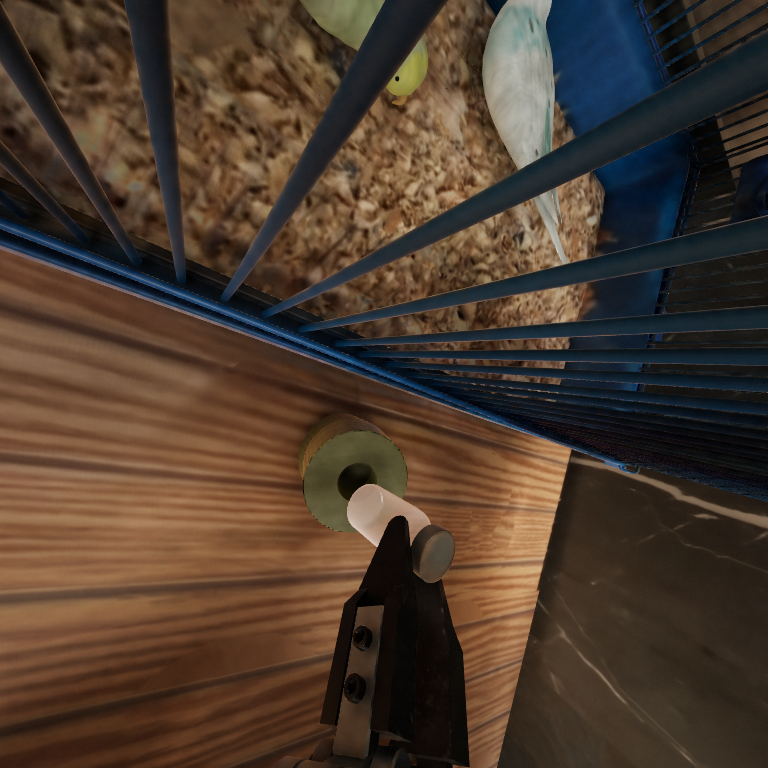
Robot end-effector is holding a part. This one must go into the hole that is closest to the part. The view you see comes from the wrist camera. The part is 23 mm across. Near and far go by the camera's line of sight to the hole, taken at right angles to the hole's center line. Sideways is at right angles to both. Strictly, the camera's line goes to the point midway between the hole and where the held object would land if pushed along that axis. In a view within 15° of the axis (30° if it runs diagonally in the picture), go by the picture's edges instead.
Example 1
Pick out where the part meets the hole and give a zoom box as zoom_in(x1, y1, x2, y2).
zoom_in(290, 390, 500, 600)
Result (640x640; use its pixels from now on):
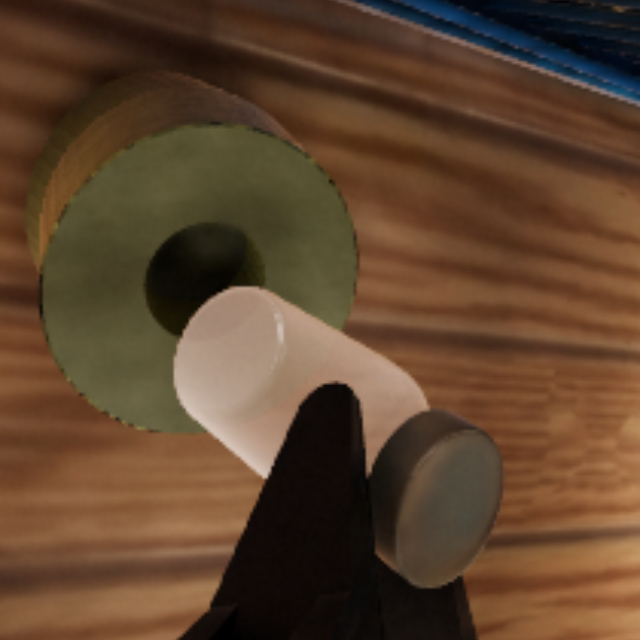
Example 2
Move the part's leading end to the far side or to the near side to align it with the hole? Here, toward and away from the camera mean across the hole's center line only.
Far side
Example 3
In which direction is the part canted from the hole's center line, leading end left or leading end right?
Left
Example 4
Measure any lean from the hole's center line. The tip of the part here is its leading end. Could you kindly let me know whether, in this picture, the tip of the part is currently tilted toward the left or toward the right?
The tip is tilted toward the left.
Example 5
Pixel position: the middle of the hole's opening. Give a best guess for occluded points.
(205, 281)
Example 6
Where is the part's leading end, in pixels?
(229, 350)
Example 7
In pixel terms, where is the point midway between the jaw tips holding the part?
(374, 429)
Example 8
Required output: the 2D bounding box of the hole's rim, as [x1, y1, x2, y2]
[144, 222, 265, 340]
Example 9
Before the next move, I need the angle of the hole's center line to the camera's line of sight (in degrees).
26
